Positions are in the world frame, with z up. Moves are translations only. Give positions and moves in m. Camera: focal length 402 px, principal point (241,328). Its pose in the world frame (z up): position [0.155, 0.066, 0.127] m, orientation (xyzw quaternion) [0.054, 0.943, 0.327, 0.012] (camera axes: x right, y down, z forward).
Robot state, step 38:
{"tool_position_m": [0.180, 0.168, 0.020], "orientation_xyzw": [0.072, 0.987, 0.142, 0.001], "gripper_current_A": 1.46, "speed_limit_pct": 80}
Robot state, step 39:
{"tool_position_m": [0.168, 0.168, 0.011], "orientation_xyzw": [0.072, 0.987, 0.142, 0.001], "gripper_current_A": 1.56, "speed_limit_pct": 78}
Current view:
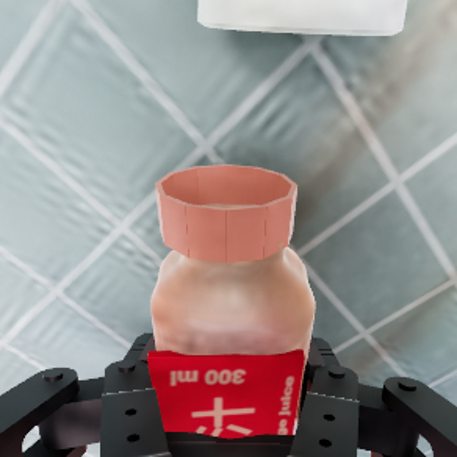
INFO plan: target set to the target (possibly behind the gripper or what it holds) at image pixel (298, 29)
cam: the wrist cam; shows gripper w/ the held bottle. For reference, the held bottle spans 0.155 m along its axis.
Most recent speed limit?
78%
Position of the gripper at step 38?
[0.180, 0.168, 0.020]
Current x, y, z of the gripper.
[0.168, 0.168, 0.011]
